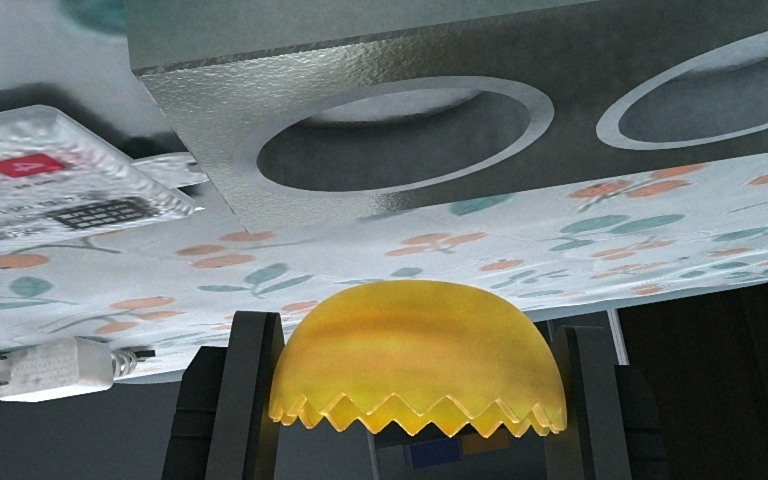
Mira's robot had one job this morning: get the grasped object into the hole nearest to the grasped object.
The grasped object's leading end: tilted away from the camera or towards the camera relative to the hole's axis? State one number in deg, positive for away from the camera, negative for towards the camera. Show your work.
If it were straight, the grasped object would be seen about 82° from end-on
It's seen about 77° from end-on
Its back end leans 82 - 77 = 5° towards the camera, so its leading end points away from the camera
Answer: +5

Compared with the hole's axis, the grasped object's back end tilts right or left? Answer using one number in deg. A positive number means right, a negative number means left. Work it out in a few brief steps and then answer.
Leading end at [419, 295]
20 mm back along its center line: [415, 417]
If it were straight, that would be at [440, 416]
The difference has a component of 24.4 px left
At about 6.22 px/mm, that's 24.4 / 6.22 = 3.9 mm
Its back end leans asin(3.9 / 20) = 11° that way, so its leading end points right
Answer: -11

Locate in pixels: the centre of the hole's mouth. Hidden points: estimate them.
[394, 147]

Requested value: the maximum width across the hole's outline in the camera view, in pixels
277

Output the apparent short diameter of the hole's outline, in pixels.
92

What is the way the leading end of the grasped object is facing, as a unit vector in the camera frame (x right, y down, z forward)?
[0.04, -0.95, 0.30]

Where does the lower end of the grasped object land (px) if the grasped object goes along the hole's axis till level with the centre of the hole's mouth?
[393, 151]

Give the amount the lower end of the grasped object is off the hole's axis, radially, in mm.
2.1
